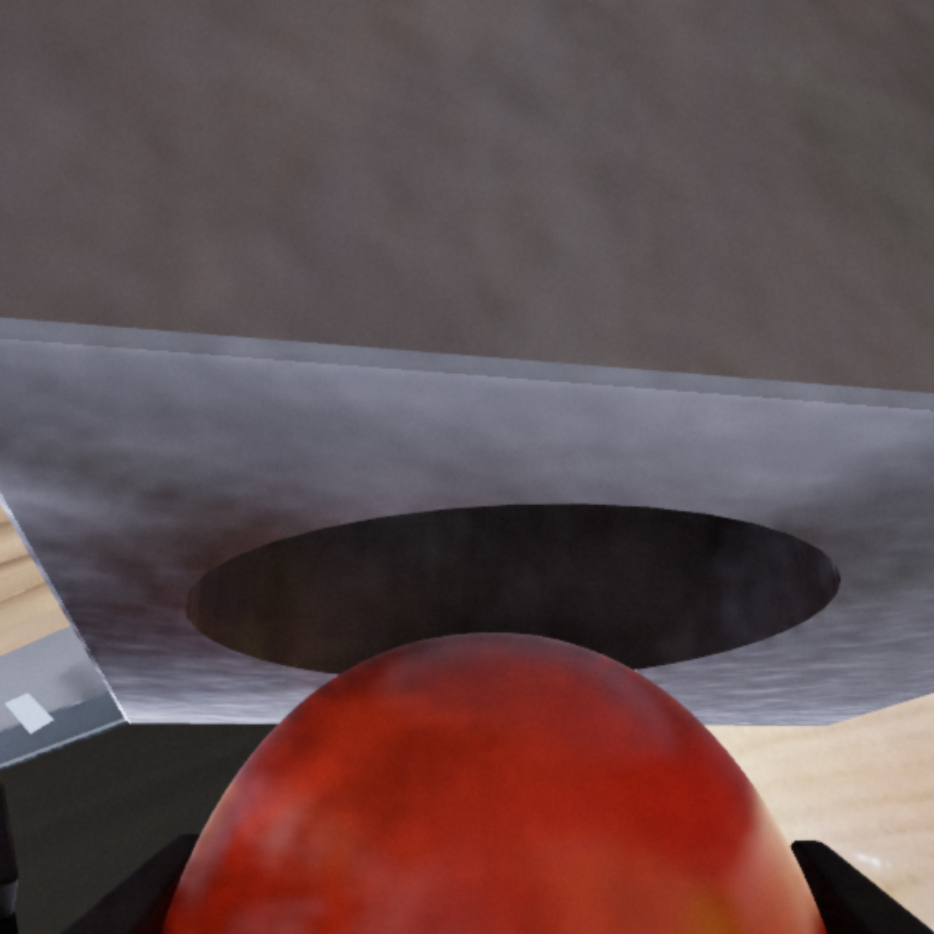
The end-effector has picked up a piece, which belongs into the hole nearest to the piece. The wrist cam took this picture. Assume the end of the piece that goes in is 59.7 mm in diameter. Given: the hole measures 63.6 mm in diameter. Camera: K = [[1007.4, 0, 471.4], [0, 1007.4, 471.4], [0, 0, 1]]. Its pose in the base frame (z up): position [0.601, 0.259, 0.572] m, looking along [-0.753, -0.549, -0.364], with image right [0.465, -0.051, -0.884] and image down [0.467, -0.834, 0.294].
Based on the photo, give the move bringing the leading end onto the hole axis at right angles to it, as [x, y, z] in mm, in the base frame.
[0.1, -2.2, -3.3]
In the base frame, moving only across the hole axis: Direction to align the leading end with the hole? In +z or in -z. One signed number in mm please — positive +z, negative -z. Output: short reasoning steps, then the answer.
Move right ≈ 3.0 mm, along [0.46, -0.01, -0.89]
Move away from the camera ≈ 2.6 mm, along [-0.50, -0.83, -0.25]
z: 3.0 × -0.89 + 2.6 × -0.25 = -3.3 mm
Answer: -3.3
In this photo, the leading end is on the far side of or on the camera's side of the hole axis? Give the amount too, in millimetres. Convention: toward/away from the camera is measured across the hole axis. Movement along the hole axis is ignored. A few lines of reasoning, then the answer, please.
Leading end at (480, 636), hole at (509, 618)
Gap along the axis ≈ 2.4 mm
Pushed straight in, it lands at (479, 612)
Its miss has a component of 6.8 px towards the camera
Scale that way ≈ 2.6 px/mm
Offset = 6.8 / 2.6 = 2.6 mm
Answer: Camera's side, 2.6 mm
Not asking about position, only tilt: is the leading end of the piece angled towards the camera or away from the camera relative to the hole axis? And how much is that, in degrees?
Towards, 5°
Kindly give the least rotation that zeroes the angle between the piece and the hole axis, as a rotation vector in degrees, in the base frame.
[-2, 0, 5]
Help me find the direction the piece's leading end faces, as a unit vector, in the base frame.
[-0.69, 0.63, -0.36]
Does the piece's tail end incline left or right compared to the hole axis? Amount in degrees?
0°
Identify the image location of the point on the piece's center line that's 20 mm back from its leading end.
(488, 855)
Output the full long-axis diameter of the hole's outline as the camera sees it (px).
654 px
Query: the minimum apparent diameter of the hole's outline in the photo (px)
175 px
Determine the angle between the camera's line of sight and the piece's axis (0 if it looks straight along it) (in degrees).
82°
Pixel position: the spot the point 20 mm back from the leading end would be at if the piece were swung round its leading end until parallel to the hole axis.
(488, 855)
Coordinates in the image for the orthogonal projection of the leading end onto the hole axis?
(510, 641)
